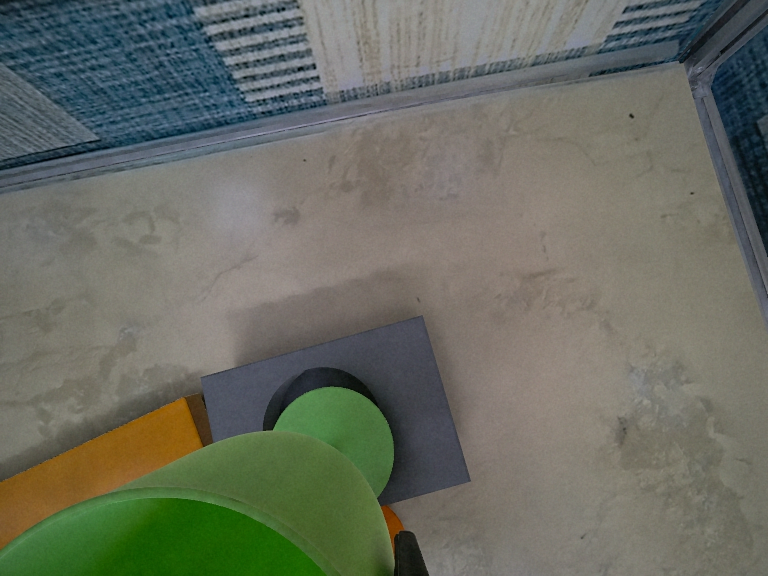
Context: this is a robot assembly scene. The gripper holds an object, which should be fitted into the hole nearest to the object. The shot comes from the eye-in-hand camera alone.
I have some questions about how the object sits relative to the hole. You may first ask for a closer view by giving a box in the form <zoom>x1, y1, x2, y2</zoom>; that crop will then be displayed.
<zoom>160, 266, 470, 576</zoom>
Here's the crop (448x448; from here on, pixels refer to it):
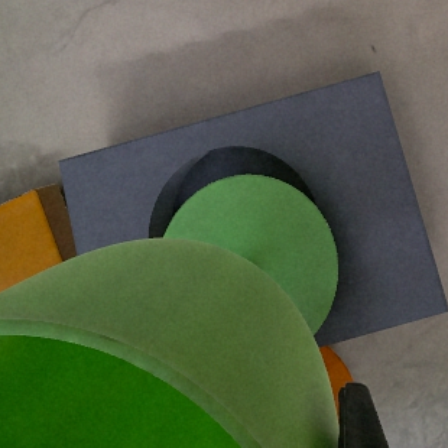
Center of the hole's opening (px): x=234, y=235
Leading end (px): x=247, y=267
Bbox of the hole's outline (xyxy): [148, 146, 321, 328]
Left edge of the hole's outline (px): x=148, y=234
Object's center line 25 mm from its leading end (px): x=236, y=287
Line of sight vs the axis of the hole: 17°
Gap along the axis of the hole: 12.5 mm
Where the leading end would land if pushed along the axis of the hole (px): x=252, y=258
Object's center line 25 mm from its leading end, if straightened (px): x=235, y=288
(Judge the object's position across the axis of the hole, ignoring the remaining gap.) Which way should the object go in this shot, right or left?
It should go left.
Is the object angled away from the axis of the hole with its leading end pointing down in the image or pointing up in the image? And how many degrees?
Down, 1°
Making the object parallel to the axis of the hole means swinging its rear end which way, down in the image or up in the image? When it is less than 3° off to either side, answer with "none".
none
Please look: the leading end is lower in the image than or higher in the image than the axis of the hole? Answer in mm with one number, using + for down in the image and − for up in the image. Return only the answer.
9.8
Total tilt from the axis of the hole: 1°
